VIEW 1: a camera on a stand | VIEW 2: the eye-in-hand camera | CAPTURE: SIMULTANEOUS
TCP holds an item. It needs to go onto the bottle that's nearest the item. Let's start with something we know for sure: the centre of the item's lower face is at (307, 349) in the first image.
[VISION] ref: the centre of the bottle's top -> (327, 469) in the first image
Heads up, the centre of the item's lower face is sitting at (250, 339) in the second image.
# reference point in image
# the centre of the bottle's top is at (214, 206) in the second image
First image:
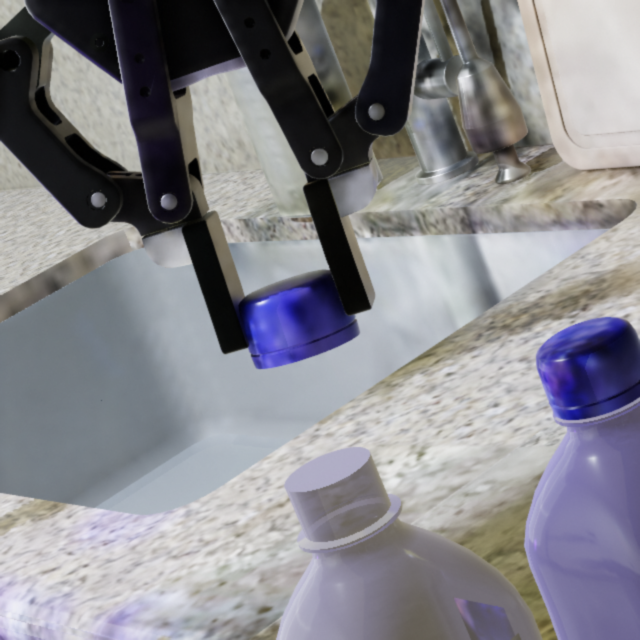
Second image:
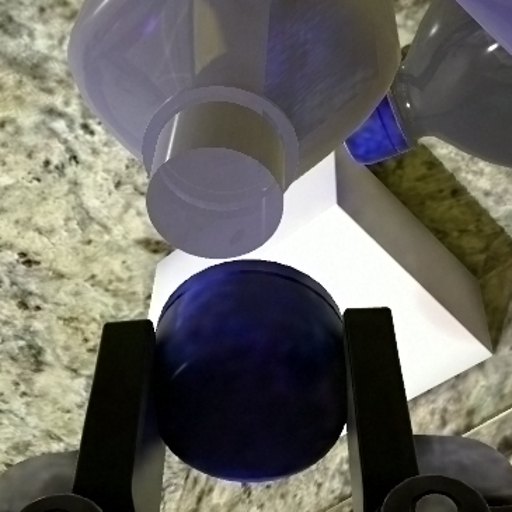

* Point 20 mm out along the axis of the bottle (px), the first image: (301, 406)
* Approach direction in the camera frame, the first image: [0.36, 0.89, 0.27]
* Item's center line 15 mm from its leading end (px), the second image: (249, 399)
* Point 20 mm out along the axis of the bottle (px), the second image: (207, 275)
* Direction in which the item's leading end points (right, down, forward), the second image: [0.04, -0.56, 0.83]
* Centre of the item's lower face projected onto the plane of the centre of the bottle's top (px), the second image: (257, 208)
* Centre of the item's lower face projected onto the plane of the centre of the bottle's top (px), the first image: (353, 461)

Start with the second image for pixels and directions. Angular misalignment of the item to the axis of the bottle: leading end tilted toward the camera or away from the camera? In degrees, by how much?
Away, 8.6°

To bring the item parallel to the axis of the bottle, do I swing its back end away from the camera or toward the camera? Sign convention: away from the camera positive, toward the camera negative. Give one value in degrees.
8.6

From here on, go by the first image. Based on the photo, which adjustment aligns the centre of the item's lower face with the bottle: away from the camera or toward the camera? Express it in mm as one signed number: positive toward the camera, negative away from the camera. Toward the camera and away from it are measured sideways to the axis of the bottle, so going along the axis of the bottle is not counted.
-2.4

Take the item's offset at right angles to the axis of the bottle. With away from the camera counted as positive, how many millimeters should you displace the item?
2.4 mm
